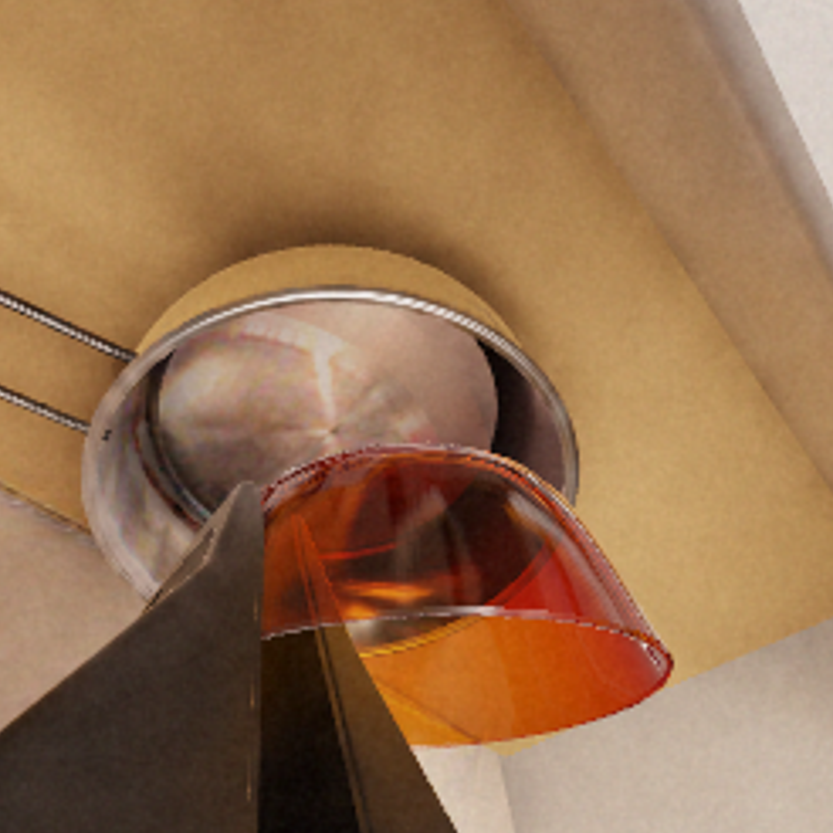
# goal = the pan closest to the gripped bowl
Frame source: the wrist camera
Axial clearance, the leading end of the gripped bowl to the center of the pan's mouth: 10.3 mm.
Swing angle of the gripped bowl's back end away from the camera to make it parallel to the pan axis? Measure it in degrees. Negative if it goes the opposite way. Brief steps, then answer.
If it were straight, the gripped bowl would be seen about 44° from end-on
It's seen about 60° from end-on
Its back end leans 60 - 44 = 16° farther from the camera, so its leading end points closer to the camera
Answer: -16
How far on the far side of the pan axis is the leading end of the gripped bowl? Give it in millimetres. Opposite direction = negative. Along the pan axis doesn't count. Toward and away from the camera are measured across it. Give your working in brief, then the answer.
Leading end at x=393, y=520, pan at x=331, y=523
Gap along the axis ≈ 10.3 mm
Pushed straight in, it lands at x=388, y=483
Its miss has a component of 34.9 px closer to the camera
Scale that way ≈ 3.7 px/mm
Offset = 34.9 / 3.7 = 9.4 mm
Answer: -9.4
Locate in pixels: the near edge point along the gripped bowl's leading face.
x=392, y=435
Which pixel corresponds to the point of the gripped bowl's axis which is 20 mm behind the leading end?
x=401, y=622
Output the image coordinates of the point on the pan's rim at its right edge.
x=565, y=504
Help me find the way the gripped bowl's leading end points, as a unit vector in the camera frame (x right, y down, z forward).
[-0.02, -0.88, 0.48]
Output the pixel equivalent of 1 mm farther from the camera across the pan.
3.5
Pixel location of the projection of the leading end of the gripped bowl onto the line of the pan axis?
x=332, y=560
